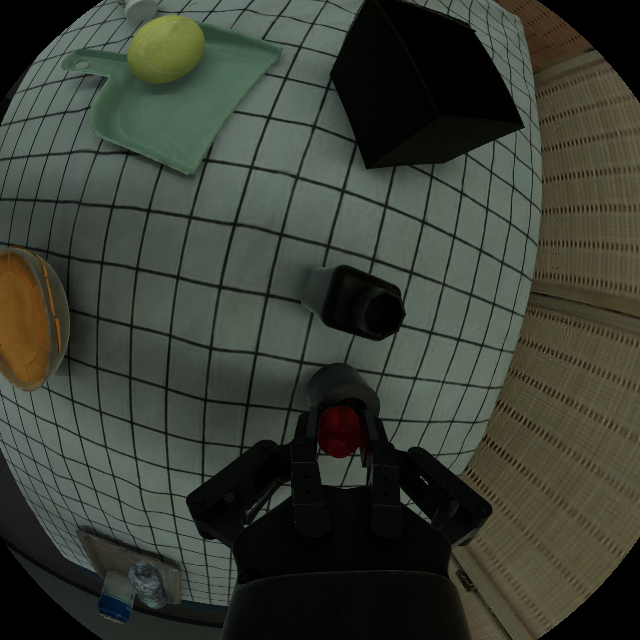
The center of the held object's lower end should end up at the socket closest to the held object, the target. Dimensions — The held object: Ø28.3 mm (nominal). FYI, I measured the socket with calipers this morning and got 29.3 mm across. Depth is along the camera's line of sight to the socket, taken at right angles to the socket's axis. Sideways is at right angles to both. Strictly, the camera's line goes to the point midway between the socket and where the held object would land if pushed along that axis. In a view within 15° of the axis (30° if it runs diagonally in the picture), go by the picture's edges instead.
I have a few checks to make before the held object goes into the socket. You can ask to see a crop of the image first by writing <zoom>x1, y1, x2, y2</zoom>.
<zoom>270, 360, 380, 470</zoom>
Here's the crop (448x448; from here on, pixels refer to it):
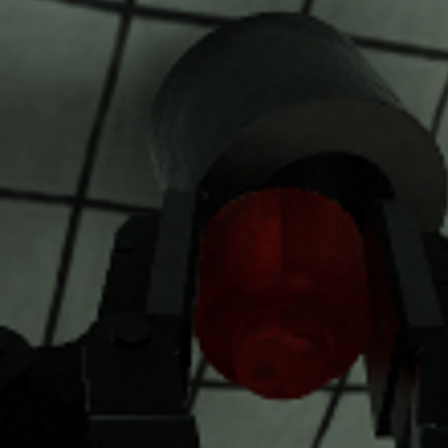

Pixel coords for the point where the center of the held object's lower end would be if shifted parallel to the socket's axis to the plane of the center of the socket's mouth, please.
(266, 222)

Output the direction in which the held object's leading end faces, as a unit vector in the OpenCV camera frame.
[0.04, -0.26, 0.96]

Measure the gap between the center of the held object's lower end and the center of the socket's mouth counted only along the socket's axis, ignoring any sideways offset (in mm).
9.9

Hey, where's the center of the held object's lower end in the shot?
(280, 252)

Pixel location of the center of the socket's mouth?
(320, 221)

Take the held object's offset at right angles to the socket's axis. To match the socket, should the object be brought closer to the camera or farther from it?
Farther

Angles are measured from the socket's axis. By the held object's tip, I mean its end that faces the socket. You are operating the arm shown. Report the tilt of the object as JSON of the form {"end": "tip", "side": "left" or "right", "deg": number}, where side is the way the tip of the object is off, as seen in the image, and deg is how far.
{"end": "tip", "side": "right", "deg": 14}

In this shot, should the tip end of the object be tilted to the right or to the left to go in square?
It should be tilted to the left.
